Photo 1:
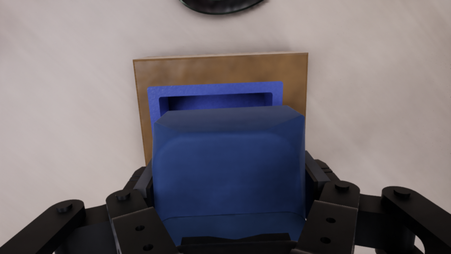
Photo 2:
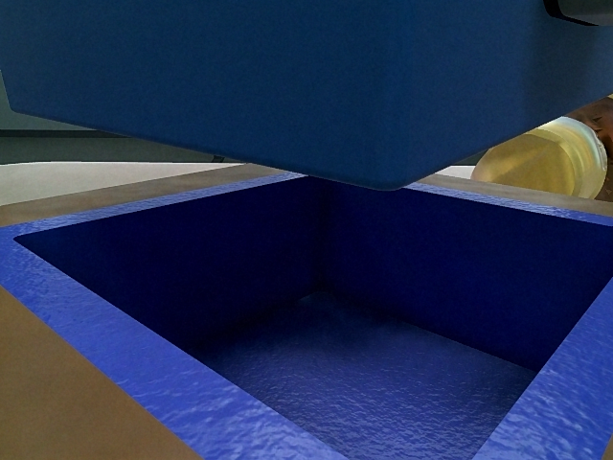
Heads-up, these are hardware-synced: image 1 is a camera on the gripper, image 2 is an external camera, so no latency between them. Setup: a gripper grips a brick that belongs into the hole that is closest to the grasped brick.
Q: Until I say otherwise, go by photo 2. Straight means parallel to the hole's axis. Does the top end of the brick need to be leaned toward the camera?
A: No
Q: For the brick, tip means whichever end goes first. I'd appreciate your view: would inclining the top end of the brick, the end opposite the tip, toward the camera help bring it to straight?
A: No
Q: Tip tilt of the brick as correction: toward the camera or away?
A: As correction, the tip should be tilted 4° toward the camera.
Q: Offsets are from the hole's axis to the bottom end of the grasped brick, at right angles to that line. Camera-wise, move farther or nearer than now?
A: Nearer
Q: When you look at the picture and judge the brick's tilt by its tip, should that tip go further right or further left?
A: The tip should go further left.
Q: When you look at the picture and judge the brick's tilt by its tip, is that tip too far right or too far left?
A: The tip is too far right.
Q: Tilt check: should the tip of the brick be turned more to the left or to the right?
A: left
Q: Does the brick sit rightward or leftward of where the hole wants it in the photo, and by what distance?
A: Leftward, 2.6 mm
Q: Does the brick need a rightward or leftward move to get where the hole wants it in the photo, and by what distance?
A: Rightward, 2.6 mm
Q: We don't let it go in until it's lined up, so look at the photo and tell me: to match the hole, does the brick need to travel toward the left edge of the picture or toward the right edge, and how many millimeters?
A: Toward the right edge, 2.6 mm
